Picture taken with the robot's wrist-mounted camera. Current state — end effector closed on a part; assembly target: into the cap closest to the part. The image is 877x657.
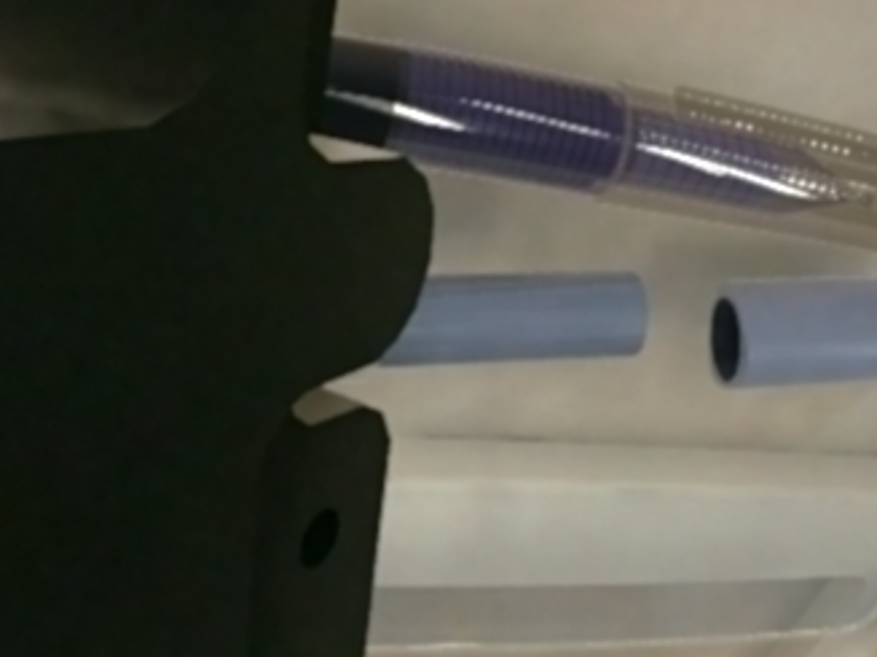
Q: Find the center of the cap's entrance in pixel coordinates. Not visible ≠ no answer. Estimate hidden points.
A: (725, 339)
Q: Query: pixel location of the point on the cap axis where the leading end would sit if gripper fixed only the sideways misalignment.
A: (613, 344)
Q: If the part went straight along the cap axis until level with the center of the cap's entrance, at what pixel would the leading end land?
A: (749, 308)
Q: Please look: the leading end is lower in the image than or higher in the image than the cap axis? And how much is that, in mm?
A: higher, 3.3 mm
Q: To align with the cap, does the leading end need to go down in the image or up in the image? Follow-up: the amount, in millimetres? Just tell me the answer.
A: down, 3.3 mm
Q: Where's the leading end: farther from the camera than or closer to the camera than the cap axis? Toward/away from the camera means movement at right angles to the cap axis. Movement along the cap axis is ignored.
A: closer
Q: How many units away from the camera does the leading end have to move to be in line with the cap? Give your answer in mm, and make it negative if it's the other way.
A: +7.9
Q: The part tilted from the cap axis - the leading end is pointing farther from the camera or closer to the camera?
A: farther
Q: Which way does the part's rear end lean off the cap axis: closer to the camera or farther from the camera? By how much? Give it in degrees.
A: closer, 7.3°
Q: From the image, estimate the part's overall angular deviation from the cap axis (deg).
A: 7.3°
